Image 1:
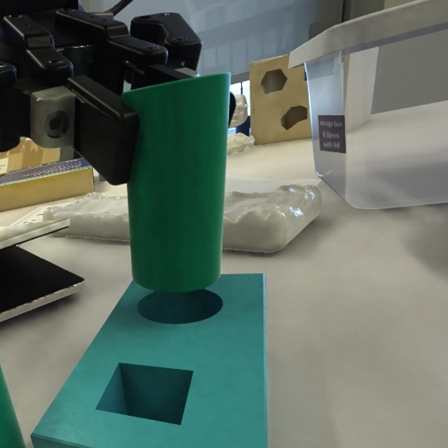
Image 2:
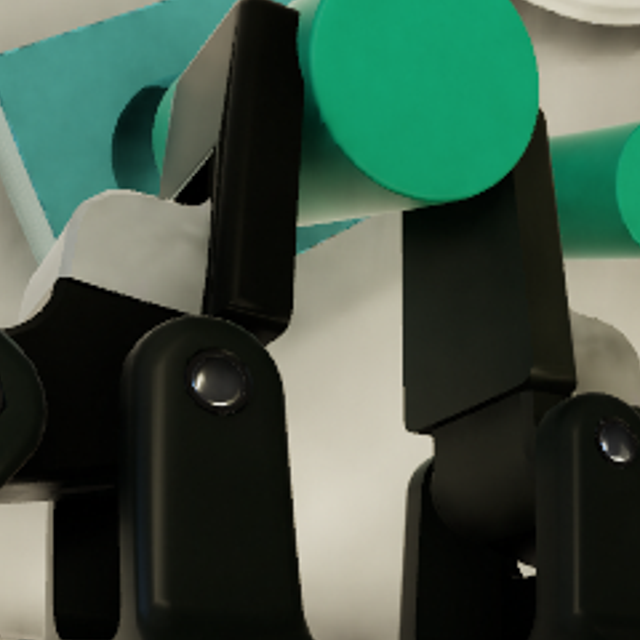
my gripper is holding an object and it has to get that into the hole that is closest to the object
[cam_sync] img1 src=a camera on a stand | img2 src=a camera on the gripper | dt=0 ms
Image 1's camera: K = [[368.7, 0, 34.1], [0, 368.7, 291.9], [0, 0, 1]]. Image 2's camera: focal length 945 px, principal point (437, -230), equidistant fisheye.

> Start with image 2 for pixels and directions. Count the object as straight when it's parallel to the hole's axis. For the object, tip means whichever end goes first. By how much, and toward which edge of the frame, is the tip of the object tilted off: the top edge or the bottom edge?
4° toward the bottom edge
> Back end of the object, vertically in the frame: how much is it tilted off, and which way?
4°, up
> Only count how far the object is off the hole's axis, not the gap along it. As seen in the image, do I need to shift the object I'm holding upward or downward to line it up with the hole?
downward
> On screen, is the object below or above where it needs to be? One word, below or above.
above
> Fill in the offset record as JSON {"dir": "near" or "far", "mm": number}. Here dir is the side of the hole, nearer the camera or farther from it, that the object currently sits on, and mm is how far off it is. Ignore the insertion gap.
{"dir": "far", "mm": 3.0}
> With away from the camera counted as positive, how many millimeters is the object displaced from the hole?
3.0 mm
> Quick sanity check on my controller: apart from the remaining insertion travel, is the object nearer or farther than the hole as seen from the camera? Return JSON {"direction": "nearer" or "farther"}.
{"direction": "farther"}
